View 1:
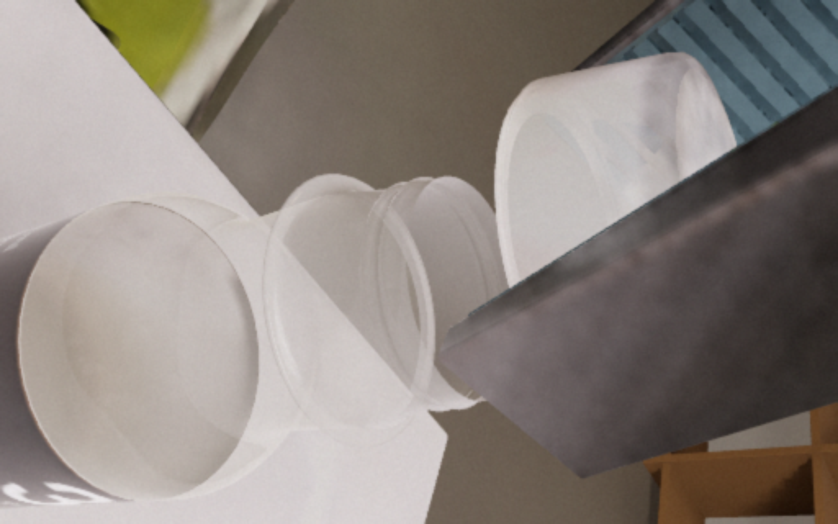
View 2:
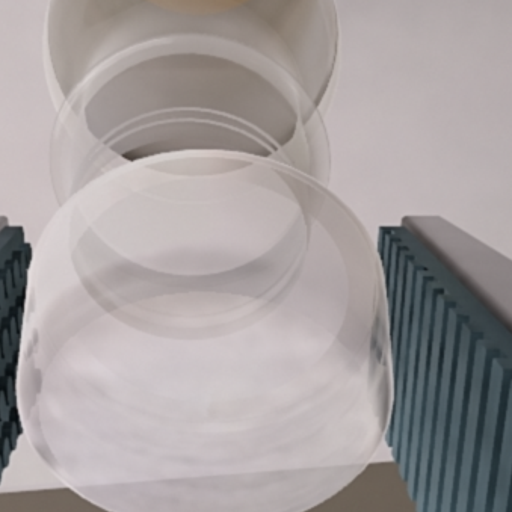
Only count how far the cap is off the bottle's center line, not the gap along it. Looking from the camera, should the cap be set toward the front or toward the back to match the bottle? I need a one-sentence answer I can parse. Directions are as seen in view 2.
It should be set toward the back.
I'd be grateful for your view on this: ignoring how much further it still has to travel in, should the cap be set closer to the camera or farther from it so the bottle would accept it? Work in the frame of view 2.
farther
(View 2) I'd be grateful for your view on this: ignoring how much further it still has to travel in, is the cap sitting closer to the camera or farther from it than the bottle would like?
closer
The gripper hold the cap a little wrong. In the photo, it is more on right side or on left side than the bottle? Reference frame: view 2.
Right side
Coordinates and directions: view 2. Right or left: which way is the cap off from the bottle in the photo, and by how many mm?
Right, 2 mm
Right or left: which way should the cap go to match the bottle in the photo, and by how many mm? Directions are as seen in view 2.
Left, 2 mm
